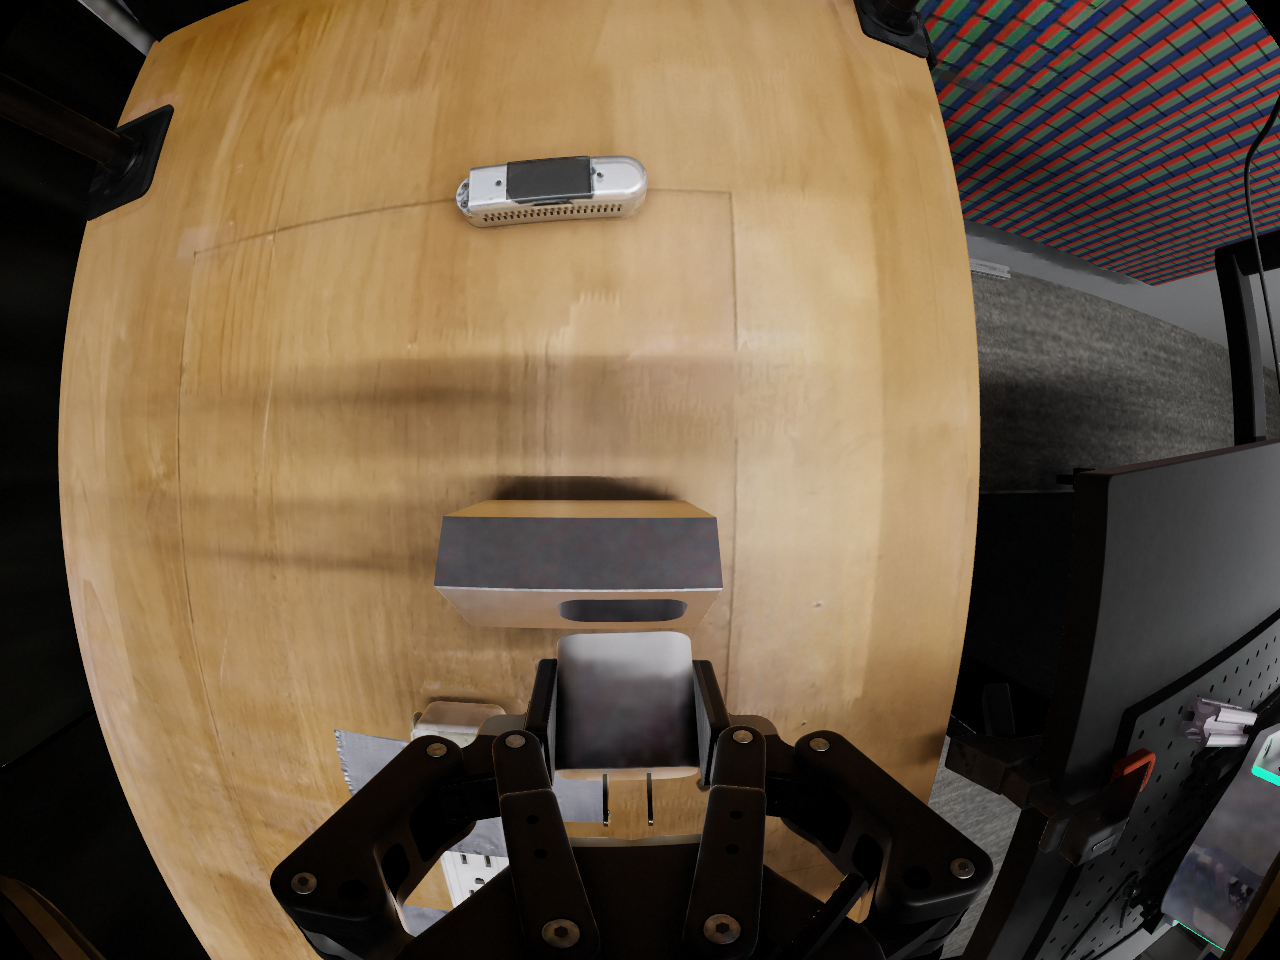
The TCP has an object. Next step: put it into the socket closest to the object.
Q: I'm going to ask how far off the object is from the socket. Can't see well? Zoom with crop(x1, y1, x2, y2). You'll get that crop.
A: crop(480, 440, 840, 800)
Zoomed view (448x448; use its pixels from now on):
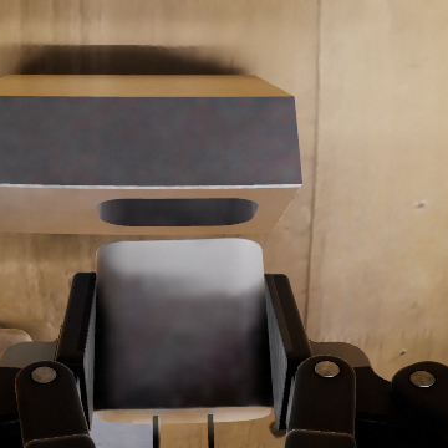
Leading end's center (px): (179, 258)
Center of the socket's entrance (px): (177, 213)
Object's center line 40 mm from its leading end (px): (183, 409)
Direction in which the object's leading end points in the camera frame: [-0.03, -0.77, 0.63]
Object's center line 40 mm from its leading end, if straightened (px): (182, 411)
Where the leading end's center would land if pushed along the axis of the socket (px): (178, 207)
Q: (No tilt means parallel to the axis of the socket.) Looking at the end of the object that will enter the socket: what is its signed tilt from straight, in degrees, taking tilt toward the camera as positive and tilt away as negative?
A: -10°
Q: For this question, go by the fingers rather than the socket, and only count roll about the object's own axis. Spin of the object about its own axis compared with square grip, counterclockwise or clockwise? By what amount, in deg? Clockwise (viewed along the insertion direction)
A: Counterclockwise, 4°
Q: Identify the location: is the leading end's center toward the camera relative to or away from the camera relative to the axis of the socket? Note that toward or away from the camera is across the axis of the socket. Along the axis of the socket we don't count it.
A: Toward
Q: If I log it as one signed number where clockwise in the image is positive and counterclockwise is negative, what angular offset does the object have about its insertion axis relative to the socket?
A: -3°
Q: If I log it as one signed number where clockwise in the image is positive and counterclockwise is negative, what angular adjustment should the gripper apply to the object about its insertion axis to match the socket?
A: 3°
